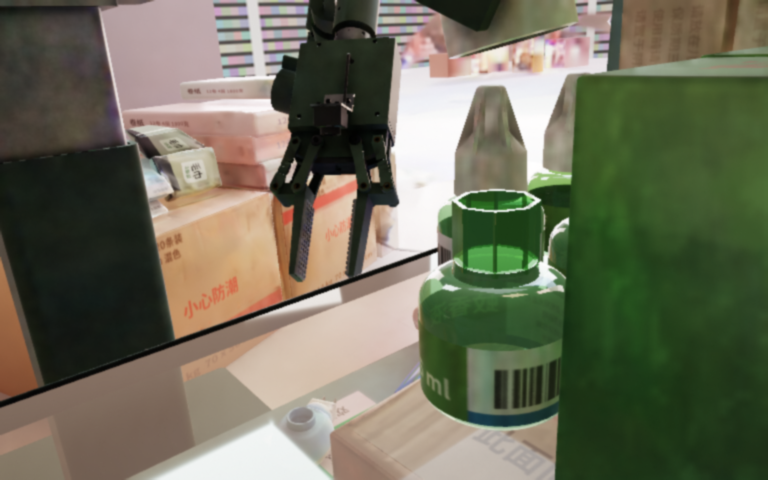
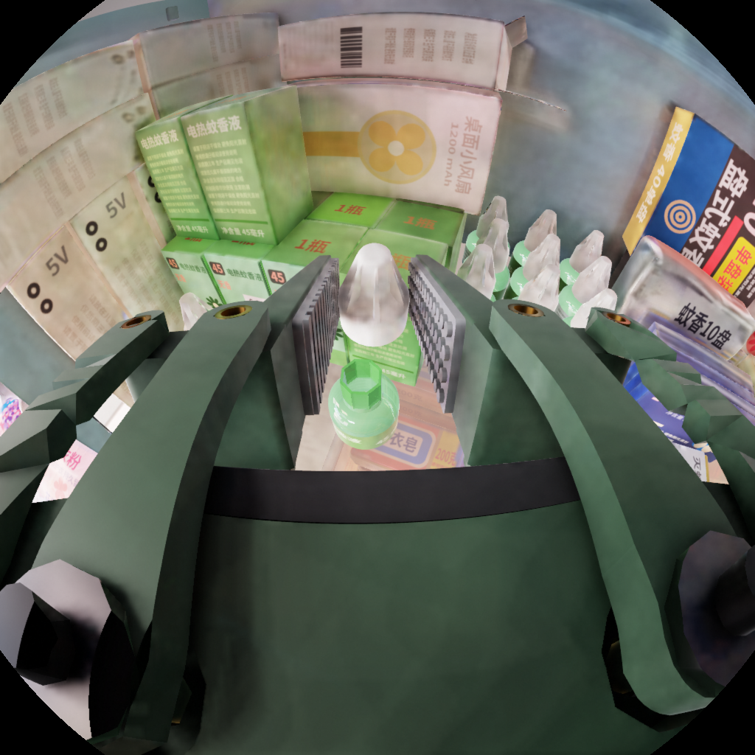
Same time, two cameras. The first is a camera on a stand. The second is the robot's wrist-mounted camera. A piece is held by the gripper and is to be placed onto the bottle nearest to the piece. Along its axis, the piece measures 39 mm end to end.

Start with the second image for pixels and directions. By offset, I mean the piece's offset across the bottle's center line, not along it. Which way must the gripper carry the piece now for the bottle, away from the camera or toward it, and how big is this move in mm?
Toward the camera, 5.2 mm.
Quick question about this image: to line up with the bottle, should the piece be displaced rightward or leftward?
It should be displaced leftward.
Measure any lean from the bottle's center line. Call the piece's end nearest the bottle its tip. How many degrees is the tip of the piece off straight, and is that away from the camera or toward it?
13°, away from the camera
